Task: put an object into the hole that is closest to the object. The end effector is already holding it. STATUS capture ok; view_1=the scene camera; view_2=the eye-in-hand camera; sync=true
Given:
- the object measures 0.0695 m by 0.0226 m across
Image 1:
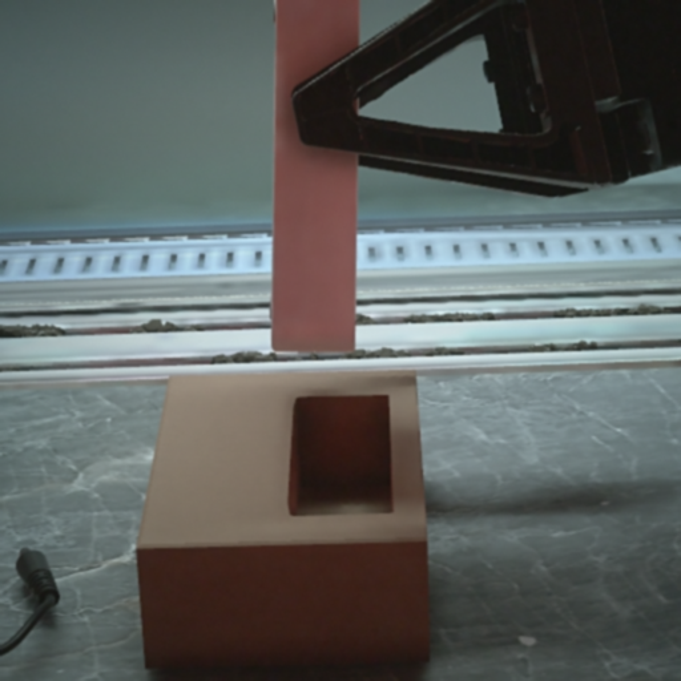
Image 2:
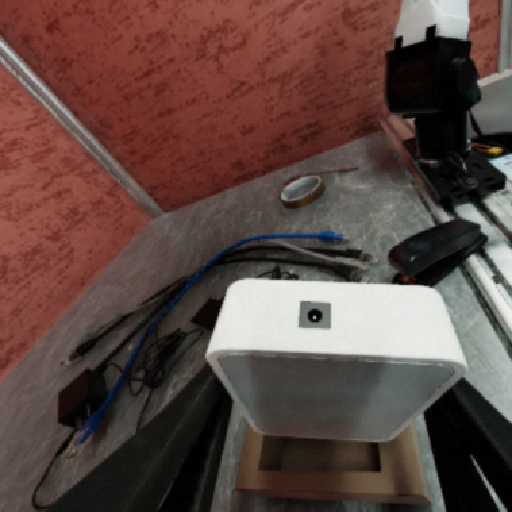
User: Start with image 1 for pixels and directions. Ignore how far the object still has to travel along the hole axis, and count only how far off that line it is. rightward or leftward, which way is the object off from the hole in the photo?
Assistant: leftward
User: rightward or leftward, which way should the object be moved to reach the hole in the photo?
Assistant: rightward
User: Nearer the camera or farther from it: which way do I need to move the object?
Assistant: Nearer the camera.
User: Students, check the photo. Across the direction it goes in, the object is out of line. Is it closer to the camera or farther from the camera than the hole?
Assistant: Farther
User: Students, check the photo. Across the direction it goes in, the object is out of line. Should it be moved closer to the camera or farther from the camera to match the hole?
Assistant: Closer
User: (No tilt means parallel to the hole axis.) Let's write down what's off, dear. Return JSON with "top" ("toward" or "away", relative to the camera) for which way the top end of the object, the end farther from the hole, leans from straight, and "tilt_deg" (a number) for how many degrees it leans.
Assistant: {"top": "away", "tilt_deg": 23}
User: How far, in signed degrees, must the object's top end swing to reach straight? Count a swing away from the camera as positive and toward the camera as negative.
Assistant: -23°
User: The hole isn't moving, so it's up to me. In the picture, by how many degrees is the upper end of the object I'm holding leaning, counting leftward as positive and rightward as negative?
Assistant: -3°
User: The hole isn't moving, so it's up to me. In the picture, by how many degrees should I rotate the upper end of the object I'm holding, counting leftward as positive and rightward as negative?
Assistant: 3°
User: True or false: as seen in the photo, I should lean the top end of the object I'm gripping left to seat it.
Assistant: True
